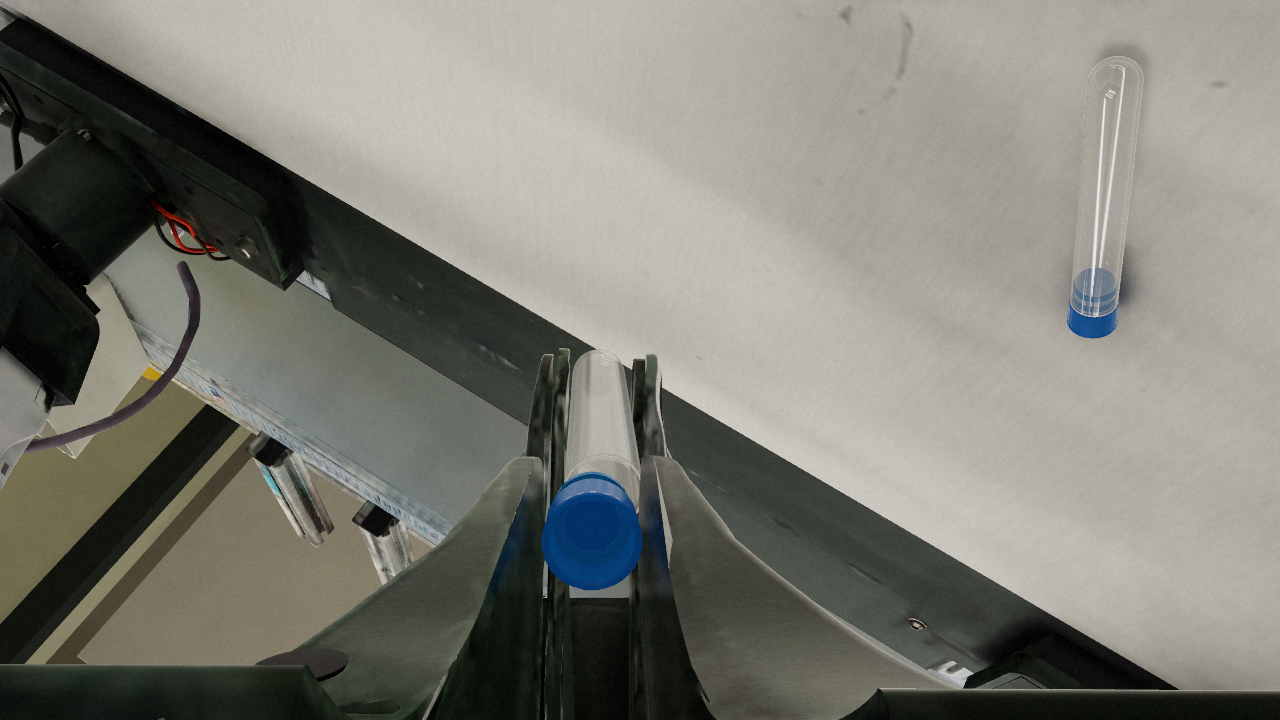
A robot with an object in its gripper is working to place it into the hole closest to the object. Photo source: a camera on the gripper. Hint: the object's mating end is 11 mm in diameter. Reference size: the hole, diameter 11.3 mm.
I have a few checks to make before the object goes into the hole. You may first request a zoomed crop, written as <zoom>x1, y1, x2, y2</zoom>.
<zoom>490, 430, 670, 610</zoom>
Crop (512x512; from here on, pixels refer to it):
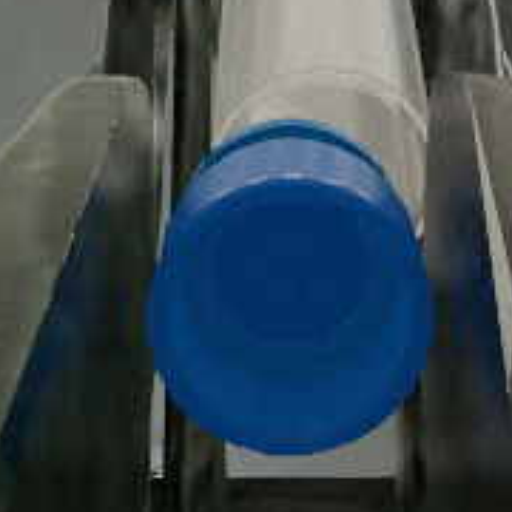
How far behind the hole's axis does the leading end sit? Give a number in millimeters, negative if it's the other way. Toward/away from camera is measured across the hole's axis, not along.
0.3
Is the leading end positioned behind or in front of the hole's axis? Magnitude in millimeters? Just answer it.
behind, 0.3 mm
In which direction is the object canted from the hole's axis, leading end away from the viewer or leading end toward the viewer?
away
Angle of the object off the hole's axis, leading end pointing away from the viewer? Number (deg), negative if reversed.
5.7
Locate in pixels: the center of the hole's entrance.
[324, 178]
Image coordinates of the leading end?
[290, 216]
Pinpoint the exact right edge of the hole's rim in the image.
[433, 174]
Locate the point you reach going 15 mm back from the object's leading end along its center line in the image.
[290, 307]
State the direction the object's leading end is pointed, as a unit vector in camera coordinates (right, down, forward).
[-0.05, -0.13, 0.99]
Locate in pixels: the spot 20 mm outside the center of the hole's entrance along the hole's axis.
[331, 336]
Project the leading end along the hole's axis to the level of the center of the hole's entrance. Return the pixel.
[289, 183]
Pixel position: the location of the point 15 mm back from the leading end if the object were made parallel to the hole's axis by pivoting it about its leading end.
[291, 339]
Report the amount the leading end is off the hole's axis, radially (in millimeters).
1.8 mm
